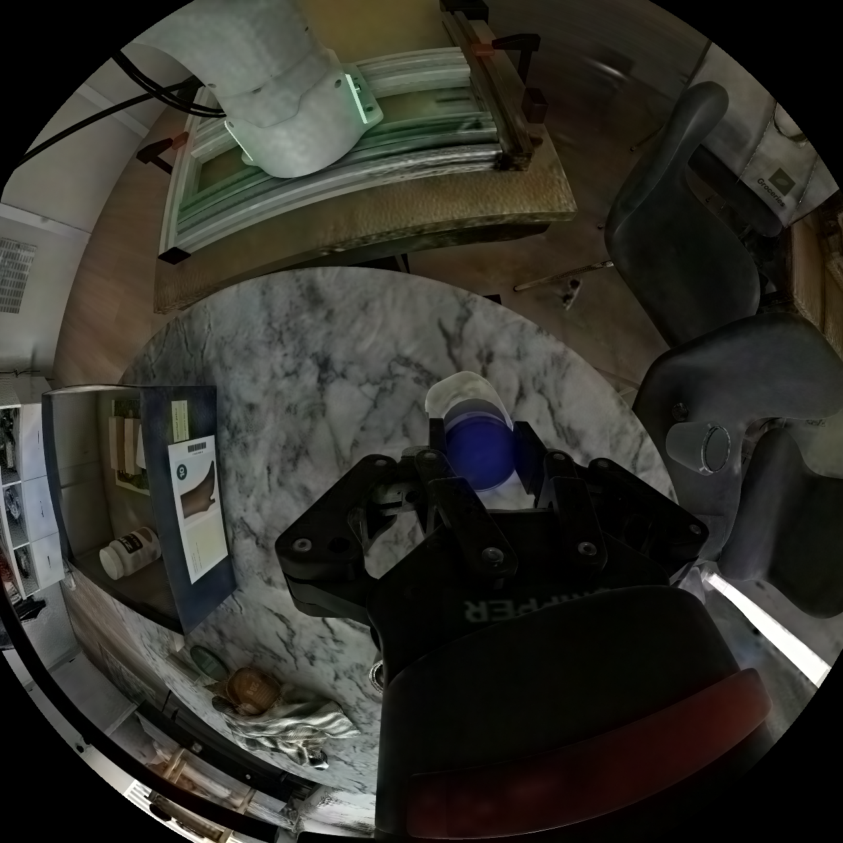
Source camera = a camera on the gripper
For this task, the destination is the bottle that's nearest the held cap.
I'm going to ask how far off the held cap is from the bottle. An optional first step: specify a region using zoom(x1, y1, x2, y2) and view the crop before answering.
zoom(420, 360, 560, 500)
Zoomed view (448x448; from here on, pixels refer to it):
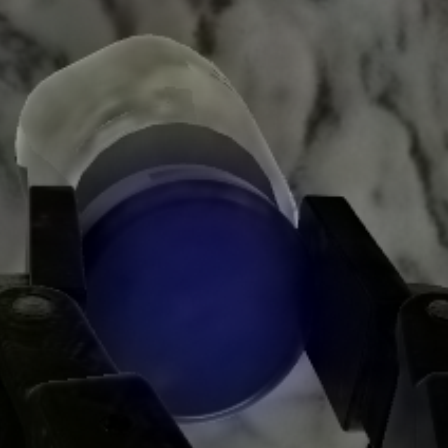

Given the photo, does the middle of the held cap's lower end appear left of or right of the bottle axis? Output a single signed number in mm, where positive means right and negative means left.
0.3

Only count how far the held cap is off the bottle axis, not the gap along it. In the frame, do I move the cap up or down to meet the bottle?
up

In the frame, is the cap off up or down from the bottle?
down

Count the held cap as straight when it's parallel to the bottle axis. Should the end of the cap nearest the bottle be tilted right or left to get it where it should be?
right

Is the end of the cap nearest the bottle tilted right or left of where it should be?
left

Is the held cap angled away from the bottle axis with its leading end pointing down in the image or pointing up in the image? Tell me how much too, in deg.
up, 7°

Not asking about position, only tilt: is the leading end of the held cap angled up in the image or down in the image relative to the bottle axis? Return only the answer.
up

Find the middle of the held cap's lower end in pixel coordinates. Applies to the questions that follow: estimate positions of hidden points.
[177, 279]

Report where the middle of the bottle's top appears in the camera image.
[174, 229]

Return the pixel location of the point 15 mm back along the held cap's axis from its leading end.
[192, 306]

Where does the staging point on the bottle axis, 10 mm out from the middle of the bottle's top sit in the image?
[179, 236]

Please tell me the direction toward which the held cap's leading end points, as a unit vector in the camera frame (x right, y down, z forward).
[0.01, -0.20, 0.98]

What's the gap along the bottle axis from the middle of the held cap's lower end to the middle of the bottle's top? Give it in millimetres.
Hard to tell when looking along the axis: about 1 to 20 mm. A look from the side would settle it.

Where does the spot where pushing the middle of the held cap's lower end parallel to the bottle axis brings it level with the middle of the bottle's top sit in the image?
[175, 274]

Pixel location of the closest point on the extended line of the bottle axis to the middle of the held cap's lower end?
[176, 232]
